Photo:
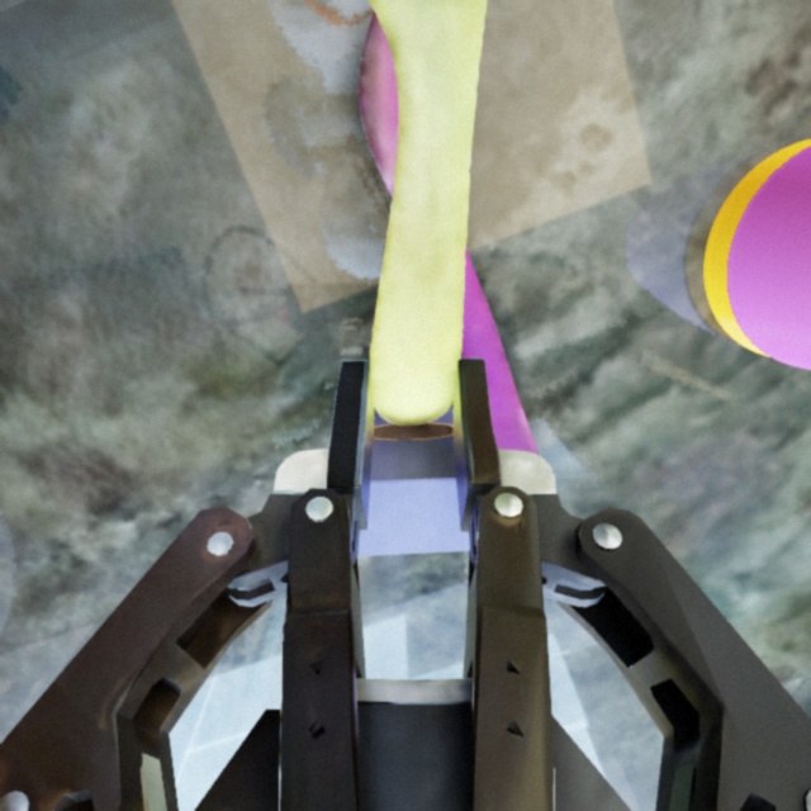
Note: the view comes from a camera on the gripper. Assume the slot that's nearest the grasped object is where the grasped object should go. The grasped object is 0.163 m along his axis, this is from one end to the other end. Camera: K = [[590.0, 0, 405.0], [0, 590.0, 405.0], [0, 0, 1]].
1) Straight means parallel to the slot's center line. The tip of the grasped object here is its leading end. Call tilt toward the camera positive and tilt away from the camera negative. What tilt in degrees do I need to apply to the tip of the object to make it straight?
+5.5°
